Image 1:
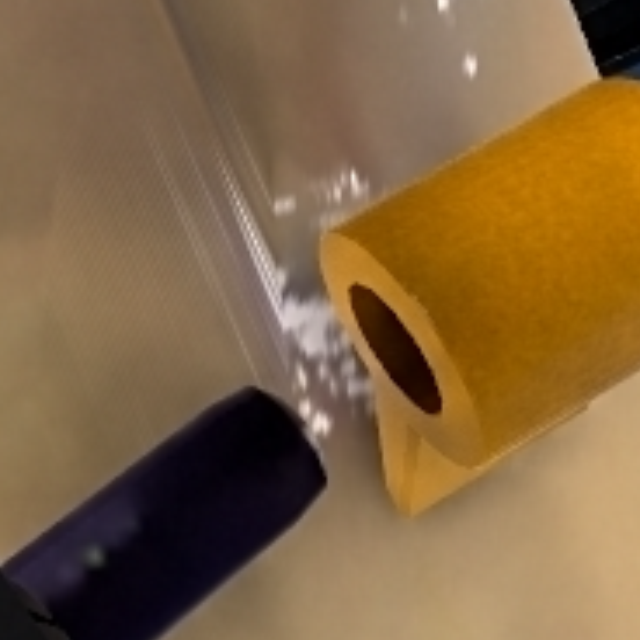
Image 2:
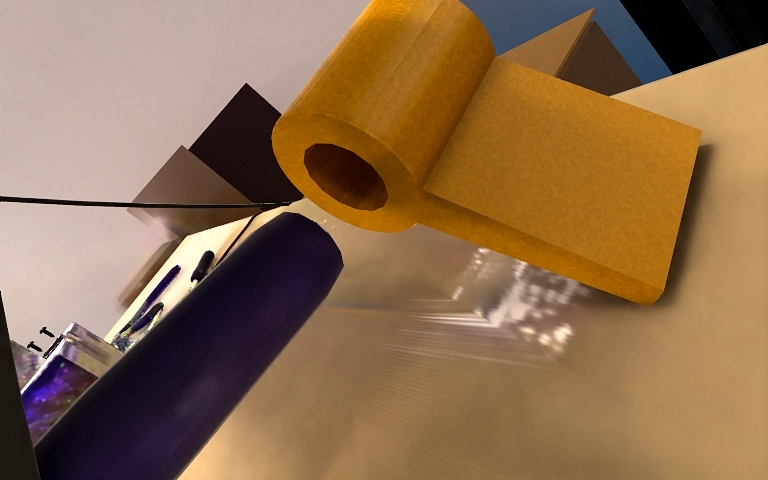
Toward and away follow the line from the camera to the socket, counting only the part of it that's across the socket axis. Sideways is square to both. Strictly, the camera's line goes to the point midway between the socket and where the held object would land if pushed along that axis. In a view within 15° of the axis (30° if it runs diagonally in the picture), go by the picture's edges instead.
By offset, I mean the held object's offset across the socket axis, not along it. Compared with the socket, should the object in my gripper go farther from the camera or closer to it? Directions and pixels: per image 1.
It should go closer to the camera.

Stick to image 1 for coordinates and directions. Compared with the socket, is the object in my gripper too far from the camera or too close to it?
It's too far from the camera.

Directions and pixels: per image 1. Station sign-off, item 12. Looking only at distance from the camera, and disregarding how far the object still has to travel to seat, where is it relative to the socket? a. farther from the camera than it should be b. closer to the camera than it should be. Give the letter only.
a

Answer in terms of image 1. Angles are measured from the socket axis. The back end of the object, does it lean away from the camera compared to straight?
No

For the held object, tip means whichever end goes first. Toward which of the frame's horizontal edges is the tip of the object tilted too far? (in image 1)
Toward the top edge

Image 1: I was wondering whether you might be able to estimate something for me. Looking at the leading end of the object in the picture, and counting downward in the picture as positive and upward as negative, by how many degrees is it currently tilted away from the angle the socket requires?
-7°

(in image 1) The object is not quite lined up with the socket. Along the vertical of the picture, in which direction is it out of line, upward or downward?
Downward
